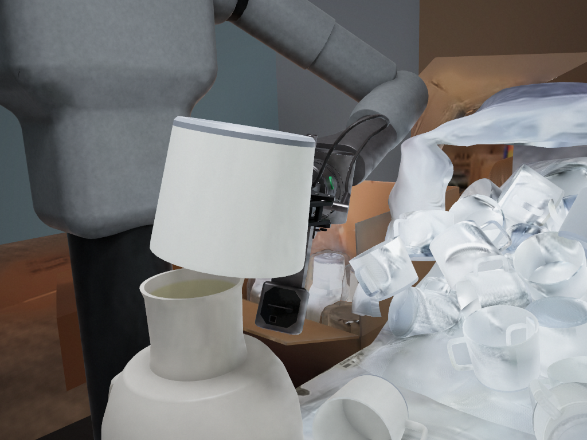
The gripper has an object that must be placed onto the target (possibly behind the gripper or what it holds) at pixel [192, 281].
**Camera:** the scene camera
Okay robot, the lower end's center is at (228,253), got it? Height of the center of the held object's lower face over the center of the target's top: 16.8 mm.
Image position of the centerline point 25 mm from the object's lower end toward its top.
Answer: (234,212)
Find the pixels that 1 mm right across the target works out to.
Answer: 1.7
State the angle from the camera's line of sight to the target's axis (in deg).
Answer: 72
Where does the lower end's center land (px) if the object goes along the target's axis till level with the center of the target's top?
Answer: (230,280)
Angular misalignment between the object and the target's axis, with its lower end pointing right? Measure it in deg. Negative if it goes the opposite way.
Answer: -11
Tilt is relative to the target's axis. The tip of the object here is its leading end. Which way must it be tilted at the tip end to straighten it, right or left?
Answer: right
